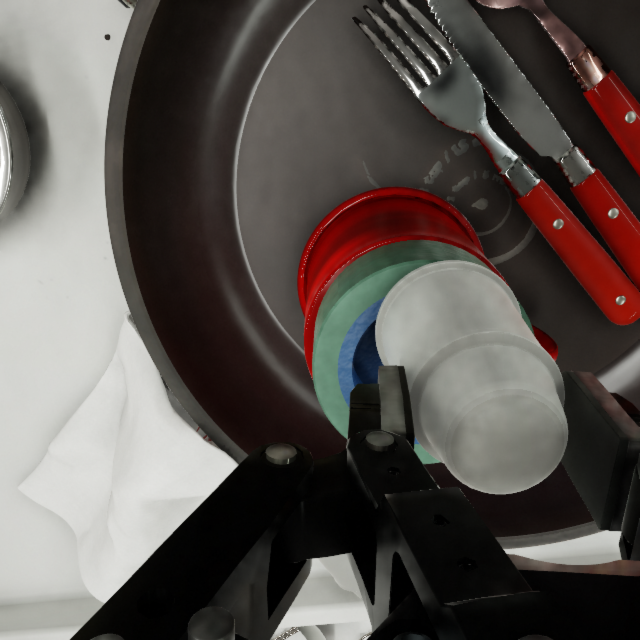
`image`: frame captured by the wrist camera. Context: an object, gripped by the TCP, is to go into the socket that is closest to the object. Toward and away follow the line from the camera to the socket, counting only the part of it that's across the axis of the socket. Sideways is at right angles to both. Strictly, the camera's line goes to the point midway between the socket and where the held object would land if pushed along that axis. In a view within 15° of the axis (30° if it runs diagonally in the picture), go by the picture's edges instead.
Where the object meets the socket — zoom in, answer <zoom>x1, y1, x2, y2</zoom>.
<zoom>280, 150, 640, 510</zoom>
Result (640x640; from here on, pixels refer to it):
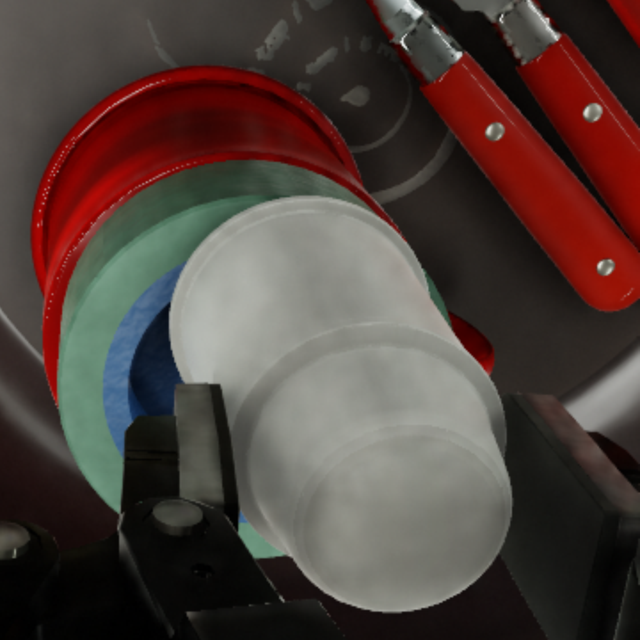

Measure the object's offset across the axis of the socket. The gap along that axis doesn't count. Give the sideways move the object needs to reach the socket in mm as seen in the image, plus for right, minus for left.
-12 mm

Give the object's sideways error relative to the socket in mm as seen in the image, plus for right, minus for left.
+12 mm

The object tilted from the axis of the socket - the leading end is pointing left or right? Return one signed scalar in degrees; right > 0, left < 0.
-0.7

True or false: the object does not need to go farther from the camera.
False

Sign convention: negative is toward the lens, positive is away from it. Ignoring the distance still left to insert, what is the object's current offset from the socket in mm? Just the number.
-11

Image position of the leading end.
(297, 319)

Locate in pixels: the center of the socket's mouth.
(256, 389)

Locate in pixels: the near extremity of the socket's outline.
(210, 277)

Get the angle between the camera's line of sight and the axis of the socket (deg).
25.9

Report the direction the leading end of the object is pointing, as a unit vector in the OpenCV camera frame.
[0.00, -0.35, 0.94]

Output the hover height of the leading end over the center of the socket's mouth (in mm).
1

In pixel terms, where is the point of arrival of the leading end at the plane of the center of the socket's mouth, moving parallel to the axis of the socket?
(296, 317)

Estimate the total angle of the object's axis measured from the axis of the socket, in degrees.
0.8
